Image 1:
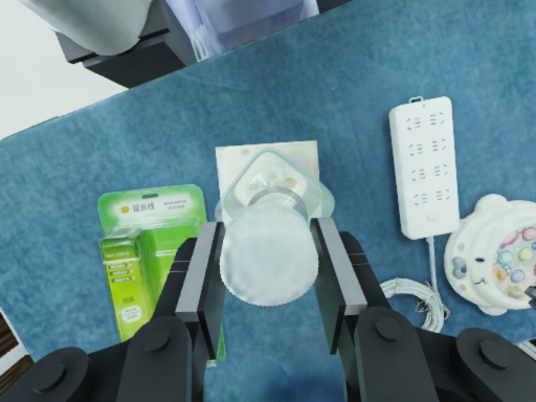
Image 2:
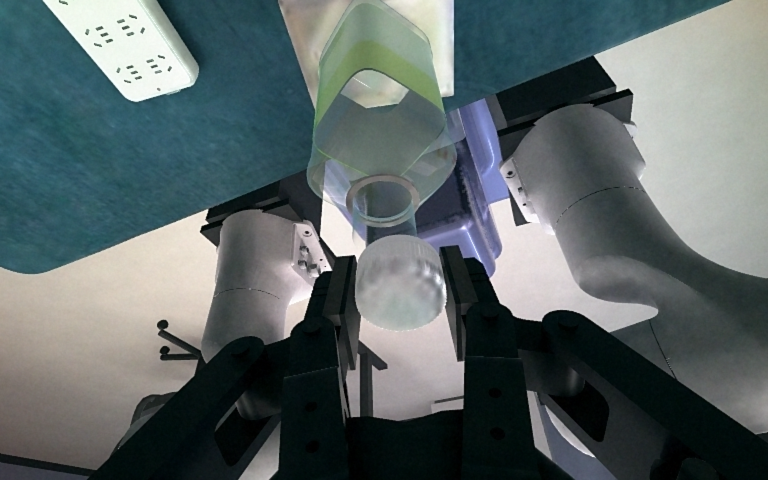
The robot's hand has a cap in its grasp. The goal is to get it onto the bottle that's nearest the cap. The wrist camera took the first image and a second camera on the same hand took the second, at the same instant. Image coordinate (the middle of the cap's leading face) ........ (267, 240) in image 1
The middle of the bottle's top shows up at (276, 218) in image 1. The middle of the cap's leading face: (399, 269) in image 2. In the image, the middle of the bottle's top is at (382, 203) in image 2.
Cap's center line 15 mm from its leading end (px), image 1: (269, 266)
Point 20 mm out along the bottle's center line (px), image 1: (278, 229)
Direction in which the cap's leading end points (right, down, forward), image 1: [-0.03, -0.43, 0.90]
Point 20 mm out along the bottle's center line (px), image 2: (384, 239)
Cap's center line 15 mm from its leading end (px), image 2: (400, 296)
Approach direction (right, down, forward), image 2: [-0.04, -0.77, 0.63]
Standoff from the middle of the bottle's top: 35.1 mm
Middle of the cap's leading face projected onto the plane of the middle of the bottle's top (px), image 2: (393, 202)
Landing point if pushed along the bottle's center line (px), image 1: (266, 217)

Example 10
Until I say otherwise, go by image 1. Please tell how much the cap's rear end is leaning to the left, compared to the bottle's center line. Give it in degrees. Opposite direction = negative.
-1.0

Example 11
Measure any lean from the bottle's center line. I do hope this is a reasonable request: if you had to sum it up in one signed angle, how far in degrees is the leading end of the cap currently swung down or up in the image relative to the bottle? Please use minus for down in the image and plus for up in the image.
+15.6°

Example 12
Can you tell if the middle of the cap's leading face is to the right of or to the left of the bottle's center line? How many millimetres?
Left, 4.8 mm

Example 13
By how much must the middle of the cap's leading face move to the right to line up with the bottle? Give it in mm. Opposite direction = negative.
+4.8

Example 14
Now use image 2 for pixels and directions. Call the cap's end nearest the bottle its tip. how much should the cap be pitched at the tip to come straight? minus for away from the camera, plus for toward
+15.6°

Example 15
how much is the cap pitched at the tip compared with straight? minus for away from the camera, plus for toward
-15.6°

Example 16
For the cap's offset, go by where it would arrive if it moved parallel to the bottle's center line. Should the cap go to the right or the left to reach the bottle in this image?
The left
